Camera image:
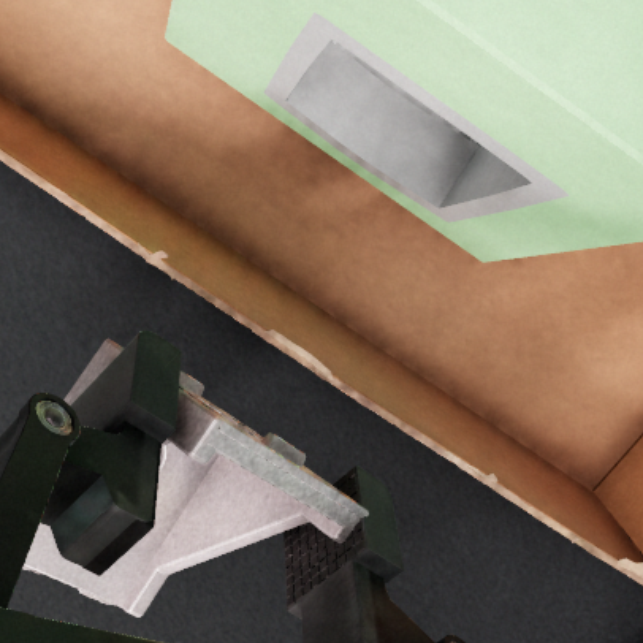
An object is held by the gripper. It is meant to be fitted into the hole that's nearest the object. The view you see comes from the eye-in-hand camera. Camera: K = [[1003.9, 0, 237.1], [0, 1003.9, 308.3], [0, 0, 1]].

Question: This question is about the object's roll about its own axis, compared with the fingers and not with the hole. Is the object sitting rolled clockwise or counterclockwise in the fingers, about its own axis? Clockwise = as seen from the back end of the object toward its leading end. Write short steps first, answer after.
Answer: Across its leading end, its midline runs from x=218, y=396 to x=250, y=417
Square in the fingers, that would run from x=215, y=394 to x=253, y=418
So it's rolled about 14° clockwise
Answer: Clockwise
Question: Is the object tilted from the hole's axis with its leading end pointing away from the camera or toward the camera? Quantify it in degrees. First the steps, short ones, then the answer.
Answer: Leading end at x=234, y=406
30 mm back along its center line: x=131, y=565
If it were straight, that would be at x=130, y=565
The difference has a component of 0.1 px away from the camera
At about 1.25 px/mm, that's 0.1 / 1.25 = 0.1 mm
Its back end leans asin(0.1 / 30) = 0° that way
Answer: 0°
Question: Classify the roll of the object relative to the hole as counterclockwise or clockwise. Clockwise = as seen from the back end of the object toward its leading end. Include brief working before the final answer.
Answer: Across its leading end, its midline runs from x=218, y=396 to x=250, y=417
Matched to the hole, that would run from x=214, y=393 to x=254, y=419
So it's rolled about 28° clockwise
Answer: Clockwise
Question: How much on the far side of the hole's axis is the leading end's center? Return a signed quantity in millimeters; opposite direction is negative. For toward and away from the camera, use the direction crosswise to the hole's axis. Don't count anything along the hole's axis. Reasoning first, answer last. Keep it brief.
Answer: Leading end at x=234, y=406, hole at x=392, y=137
Gap along the axis ≈ 51.1 mm
Pushed straight in, it lands at x=405, y=146
Its miss has a component of 0.6 px away from the camera
Scale that way ≈ 1.82 px/mm
Offset = 0.6 / 1.82 = 0.3 mm
Answer: 0.3
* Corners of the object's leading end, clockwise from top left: x=170, y=363, x=201, y=383, x=309, y=456, x=275, y=435
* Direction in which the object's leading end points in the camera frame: [0.54, -0.84, 0.07]
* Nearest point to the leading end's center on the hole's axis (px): x=220, y=397
